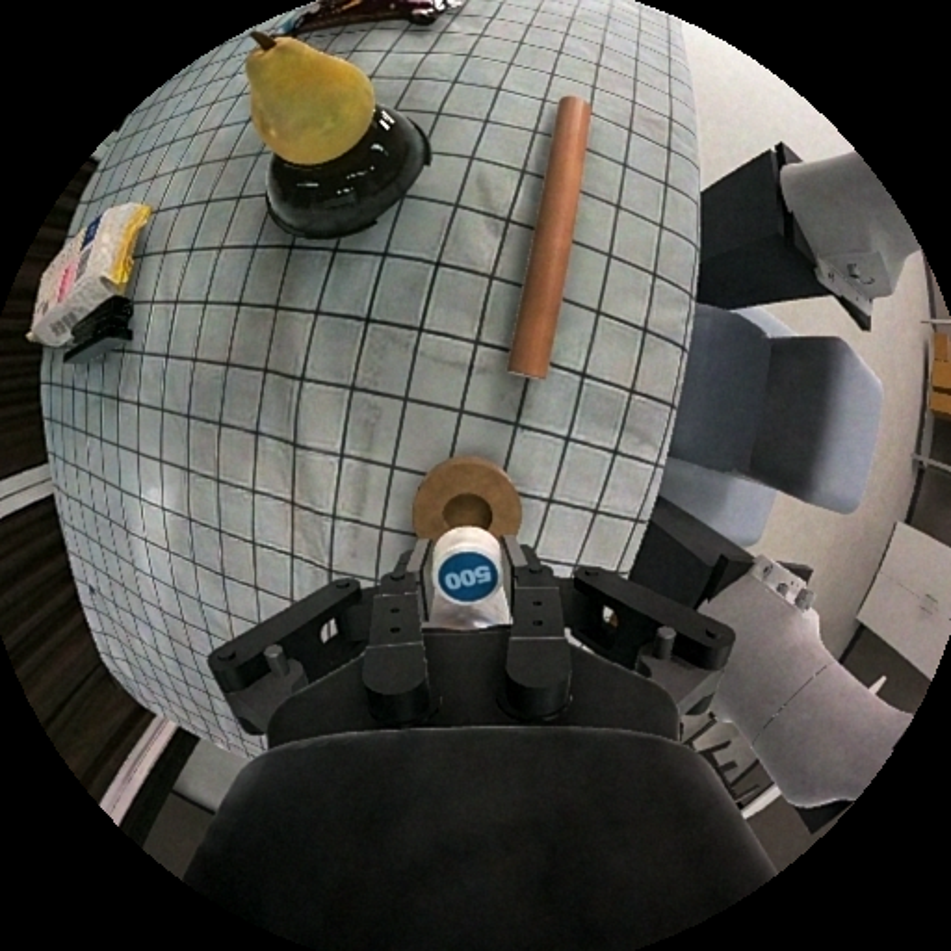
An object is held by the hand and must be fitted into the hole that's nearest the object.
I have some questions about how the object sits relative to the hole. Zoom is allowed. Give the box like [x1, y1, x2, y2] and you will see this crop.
[370, 450, 560, 640]
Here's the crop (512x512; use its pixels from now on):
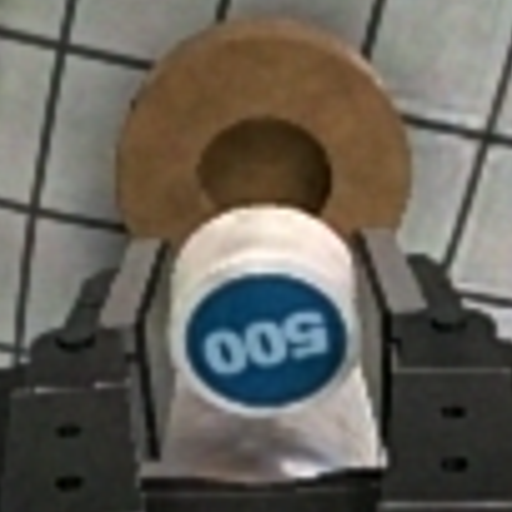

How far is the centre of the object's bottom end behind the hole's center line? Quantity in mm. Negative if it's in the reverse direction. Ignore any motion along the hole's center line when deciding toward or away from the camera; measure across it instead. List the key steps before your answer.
Leading end at (264, 290), hole at (264, 181)
Gap along the axis ≈ 70.2 mm
Pushed straight in, it lands at (256, 148)
Its miss has a component of 32.7 px toward the viewer
Scale that way ≈ 3.85 px/mm
Offset = 32.7 / 3.85 = 8.5 mm
=> -8.5
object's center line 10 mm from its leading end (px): (265, 320)
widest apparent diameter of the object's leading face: 185 px
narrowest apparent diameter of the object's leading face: 158 px
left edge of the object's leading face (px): (171, 294)
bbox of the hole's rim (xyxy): [195, 116, 332, 242]
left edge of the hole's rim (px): (195, 185)
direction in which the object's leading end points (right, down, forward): [-0.04, -0.27, 0.96]
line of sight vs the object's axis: 29°
